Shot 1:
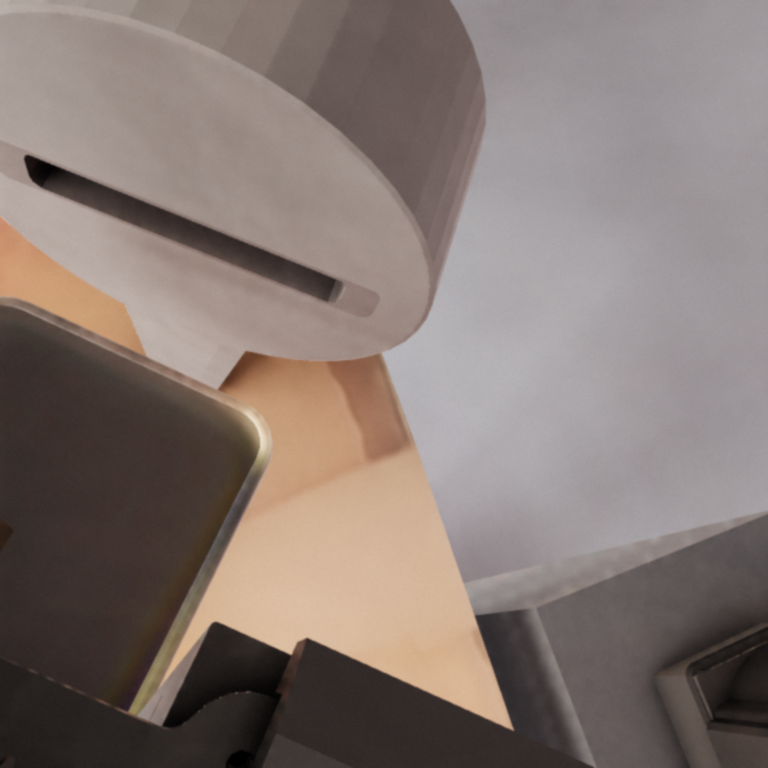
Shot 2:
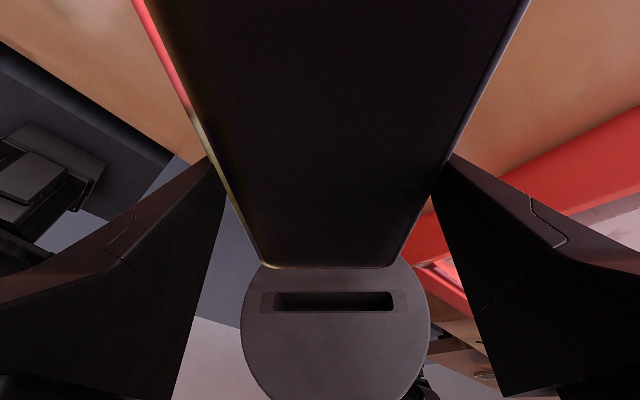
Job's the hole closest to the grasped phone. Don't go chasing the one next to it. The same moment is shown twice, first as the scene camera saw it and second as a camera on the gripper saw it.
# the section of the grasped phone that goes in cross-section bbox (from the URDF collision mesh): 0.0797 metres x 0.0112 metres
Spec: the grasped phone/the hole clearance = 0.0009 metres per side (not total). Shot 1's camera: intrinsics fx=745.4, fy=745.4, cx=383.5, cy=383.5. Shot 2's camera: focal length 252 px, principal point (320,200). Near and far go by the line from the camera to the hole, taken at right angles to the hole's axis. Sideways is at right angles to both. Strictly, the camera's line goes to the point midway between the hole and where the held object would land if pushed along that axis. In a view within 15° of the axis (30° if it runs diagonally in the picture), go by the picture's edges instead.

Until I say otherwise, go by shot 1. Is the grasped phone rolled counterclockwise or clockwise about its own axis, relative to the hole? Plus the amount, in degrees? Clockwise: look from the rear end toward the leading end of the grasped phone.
counterclockwise, 1.4°

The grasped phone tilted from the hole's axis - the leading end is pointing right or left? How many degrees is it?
right, 6.5°

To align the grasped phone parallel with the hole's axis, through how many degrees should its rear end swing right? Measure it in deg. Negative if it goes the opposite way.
+6.5

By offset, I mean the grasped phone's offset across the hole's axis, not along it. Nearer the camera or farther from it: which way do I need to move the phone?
Nearer the camera.

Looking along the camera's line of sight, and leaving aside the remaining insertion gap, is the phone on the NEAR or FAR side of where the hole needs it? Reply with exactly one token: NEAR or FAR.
FAR

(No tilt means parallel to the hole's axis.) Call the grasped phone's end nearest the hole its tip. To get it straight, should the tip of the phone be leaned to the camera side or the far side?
Lean it 5.3° to the camera side.
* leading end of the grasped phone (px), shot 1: (138,359)
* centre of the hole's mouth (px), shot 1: (188,233)
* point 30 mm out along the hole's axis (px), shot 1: (138,336)
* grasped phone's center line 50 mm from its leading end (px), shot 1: (19,542)
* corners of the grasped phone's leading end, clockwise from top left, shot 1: (7,288), (265,408), (260,425), (14,311)
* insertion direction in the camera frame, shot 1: [0.28, -0.87, 0.40]
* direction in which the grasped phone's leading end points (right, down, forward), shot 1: [0.34, -0.79, 0.51]
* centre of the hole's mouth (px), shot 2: (331,301)
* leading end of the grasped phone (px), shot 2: (327,262)
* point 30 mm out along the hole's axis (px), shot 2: (327,280)
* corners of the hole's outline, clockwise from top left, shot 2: (274,292), (391,291), (394,310), (271,311)
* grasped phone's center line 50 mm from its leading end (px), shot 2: (327,217)
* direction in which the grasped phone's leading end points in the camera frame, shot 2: [0.02, 0.61, 0.79]
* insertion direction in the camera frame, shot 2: [0.11, 0.70, 0.71]
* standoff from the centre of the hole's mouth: 31.4 mm
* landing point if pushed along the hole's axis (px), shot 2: (331,285)
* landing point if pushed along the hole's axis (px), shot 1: (188,256)
